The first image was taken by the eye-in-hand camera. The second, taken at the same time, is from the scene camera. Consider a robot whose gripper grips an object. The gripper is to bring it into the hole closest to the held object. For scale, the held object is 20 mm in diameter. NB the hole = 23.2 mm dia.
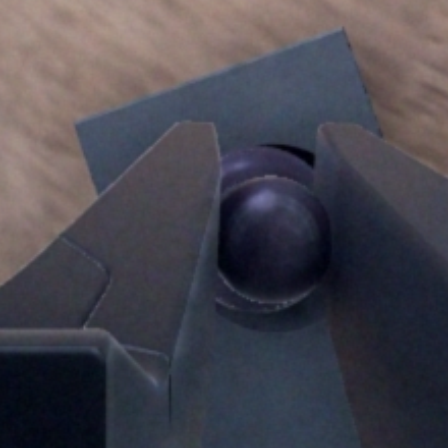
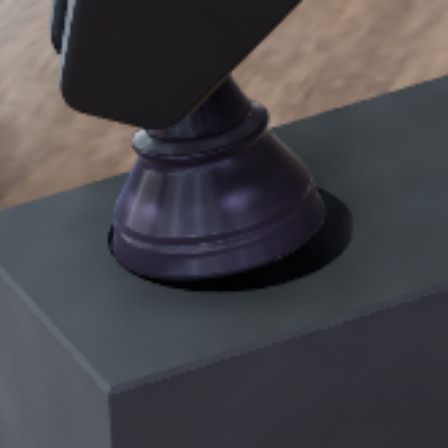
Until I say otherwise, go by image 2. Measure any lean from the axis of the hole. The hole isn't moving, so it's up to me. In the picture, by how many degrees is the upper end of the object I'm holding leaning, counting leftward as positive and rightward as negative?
7°
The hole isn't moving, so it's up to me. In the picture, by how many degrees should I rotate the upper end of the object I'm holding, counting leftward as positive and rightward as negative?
-7°
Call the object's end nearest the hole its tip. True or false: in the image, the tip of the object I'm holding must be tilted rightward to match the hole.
False
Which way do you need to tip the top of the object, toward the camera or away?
toward
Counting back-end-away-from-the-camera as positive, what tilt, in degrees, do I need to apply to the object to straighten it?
-3 degrees
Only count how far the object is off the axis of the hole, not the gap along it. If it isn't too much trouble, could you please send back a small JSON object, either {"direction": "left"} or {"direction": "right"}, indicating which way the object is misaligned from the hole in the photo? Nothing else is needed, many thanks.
{"direction": "left"}
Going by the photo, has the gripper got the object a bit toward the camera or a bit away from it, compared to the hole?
A bit toward the camera, 2.2 mm.
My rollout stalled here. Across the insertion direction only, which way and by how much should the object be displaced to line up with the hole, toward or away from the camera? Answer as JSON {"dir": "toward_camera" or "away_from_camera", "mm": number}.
{"dir": "away_from_camera", "mm": 2.2}
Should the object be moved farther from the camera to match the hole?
Yes
